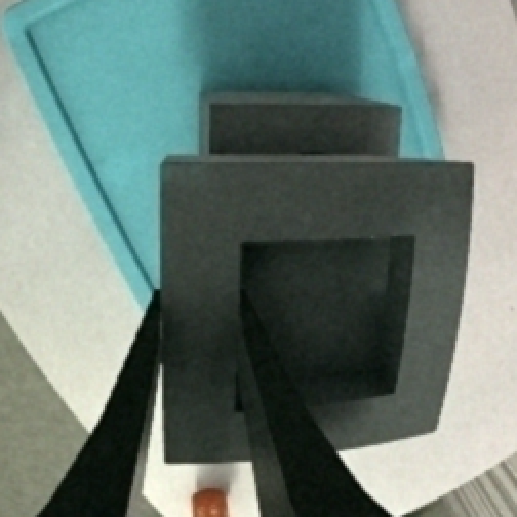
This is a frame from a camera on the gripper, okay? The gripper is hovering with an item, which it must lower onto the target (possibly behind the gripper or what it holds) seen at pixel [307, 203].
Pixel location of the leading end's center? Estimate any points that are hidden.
(269, 257)
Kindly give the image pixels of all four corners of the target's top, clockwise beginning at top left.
(208, 102), (403, 105), (383, 284), (206, 296)
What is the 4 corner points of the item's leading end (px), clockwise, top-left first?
(165, 154), (367, 155), (355, 342), (166, 353)
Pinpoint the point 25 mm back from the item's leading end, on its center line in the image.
(282, 273)
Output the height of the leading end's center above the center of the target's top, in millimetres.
11
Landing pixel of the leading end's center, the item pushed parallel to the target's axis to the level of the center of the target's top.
(264, 248)
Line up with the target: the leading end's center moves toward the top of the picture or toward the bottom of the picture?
up
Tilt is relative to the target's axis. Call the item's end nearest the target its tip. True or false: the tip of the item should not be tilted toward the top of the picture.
False
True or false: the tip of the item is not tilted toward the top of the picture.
True
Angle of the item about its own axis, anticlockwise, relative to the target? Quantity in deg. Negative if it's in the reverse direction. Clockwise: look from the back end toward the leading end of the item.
-1
